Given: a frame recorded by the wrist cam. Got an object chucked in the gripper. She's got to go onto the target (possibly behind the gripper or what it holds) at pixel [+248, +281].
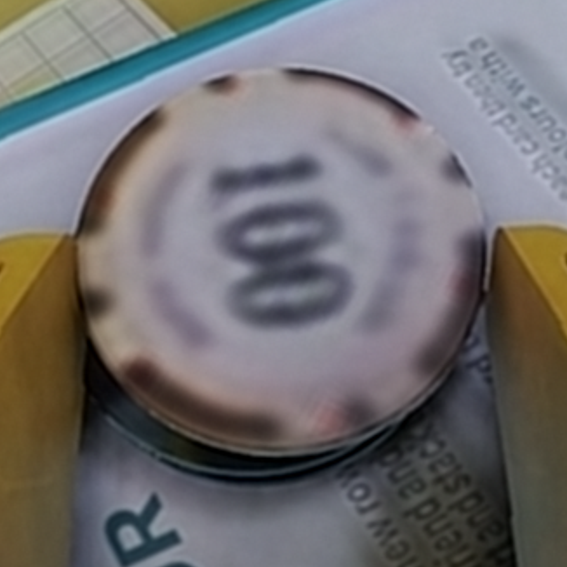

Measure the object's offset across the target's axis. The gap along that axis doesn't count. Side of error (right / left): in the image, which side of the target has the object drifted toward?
Right
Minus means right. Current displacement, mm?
-3.5 mm
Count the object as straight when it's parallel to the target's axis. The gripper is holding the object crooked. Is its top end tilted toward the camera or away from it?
toward
